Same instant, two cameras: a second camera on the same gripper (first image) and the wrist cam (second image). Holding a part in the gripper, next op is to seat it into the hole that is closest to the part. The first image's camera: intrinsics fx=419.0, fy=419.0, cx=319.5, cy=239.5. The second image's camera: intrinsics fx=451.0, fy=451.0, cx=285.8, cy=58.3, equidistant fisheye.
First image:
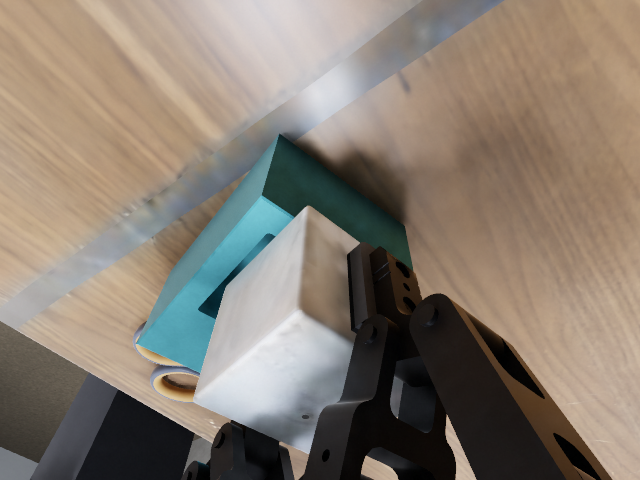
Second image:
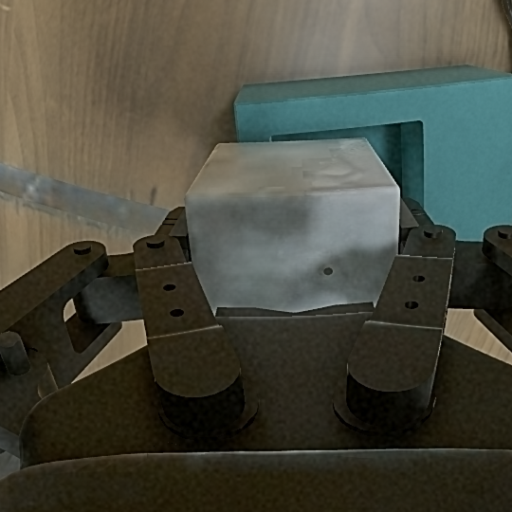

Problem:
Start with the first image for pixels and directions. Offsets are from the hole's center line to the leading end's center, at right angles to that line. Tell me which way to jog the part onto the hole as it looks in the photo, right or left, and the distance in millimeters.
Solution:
Left, 11.9 millimeters

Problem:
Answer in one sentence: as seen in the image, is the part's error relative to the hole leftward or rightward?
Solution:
Its error is rightward.

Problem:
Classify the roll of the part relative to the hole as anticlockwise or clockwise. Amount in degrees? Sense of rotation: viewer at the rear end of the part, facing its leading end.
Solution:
2 degrees clockwise

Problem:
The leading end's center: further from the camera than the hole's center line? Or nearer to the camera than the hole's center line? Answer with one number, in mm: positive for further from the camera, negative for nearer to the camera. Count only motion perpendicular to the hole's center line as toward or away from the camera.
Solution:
-18.6

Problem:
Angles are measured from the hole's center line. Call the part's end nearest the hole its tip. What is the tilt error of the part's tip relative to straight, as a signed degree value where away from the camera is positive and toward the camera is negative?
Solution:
+2°

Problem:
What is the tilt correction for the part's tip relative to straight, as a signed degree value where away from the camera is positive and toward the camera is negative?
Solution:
-2°

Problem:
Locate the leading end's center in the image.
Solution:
[316, 282]

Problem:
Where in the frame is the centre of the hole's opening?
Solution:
[285, 305]

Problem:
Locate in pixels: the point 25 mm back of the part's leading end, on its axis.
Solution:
[314, 329]

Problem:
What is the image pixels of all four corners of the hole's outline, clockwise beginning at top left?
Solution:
[268, 231], [378, 301], [298, 362], [196, 309]

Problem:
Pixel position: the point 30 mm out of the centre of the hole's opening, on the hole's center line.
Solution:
[277, 363]

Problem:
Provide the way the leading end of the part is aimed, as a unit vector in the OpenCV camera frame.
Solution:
[0.02, -0.59, 0.81]

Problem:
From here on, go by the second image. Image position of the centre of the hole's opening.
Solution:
[351, 201]

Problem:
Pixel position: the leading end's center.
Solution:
[294, 209]

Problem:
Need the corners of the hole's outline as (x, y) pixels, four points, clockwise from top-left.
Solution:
[269, 135], [423, 119], [423, 255], [282, 273]

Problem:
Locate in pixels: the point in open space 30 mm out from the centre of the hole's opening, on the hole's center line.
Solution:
[367, 235]

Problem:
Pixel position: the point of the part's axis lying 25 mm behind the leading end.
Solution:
[294, 239]

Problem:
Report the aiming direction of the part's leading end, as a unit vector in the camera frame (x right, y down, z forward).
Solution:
[0.01, -0.07, 1.00]

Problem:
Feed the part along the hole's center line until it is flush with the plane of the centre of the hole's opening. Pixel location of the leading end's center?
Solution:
[293, 207]

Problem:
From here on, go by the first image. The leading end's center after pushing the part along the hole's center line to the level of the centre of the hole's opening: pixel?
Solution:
[316, 278]
